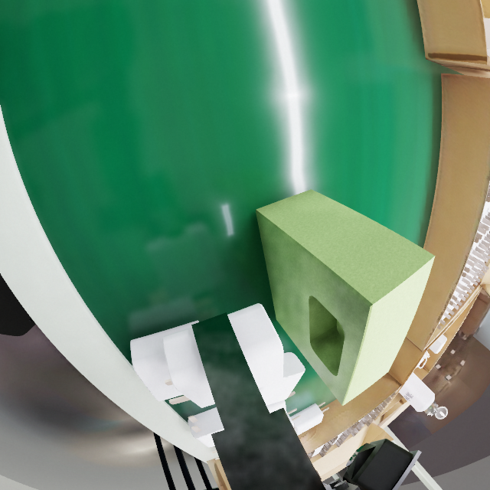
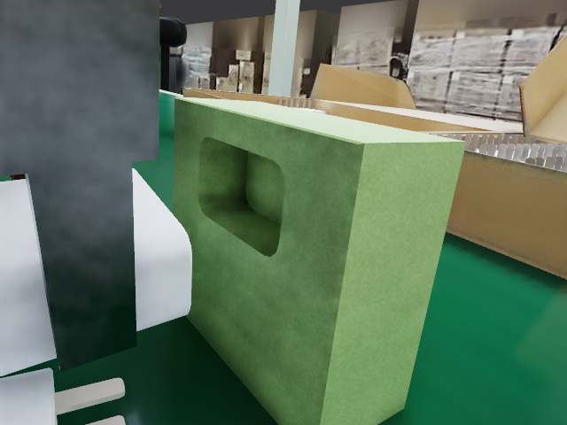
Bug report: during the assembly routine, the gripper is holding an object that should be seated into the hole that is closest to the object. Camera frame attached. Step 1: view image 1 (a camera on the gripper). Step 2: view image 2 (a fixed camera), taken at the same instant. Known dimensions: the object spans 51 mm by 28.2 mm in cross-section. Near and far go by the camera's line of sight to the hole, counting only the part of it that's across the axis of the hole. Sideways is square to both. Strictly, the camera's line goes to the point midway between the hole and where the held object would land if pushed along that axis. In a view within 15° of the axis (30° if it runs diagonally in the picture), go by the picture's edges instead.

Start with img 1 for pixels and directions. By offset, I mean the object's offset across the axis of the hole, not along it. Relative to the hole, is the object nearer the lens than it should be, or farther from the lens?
Farther
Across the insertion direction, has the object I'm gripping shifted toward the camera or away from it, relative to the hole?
It has shifted away from the camera.
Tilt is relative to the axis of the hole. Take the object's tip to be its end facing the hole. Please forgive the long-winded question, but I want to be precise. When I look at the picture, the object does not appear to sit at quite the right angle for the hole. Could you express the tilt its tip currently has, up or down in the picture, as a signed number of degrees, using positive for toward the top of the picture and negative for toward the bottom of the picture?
-5°
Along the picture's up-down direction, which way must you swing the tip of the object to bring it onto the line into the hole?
Upward
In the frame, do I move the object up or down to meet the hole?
down
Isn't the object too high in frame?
Yes
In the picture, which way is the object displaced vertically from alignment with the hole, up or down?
Up
